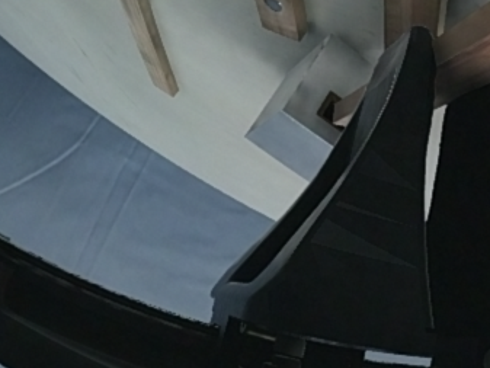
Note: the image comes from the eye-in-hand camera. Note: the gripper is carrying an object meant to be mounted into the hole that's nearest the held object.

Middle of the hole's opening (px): [350, 121]
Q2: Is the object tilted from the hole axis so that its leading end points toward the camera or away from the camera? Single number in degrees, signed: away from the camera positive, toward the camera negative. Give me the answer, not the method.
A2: 5.3
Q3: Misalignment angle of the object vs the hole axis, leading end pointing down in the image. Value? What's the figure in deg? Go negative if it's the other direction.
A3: 0.0
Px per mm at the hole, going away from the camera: 2.5
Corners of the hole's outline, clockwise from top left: [334, 95], [377, 126], [367, 147], [322, 115]
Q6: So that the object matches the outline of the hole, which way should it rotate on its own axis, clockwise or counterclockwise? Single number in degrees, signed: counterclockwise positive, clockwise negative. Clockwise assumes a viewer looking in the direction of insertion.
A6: -24.5
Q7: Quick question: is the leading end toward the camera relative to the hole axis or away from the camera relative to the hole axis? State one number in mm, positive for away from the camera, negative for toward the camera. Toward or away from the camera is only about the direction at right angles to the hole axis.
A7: 0.1
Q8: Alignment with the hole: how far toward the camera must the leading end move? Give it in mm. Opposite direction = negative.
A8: 0.1
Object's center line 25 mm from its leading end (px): [389, 102]
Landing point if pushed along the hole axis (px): [351, 121]
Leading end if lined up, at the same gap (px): [357, 118]
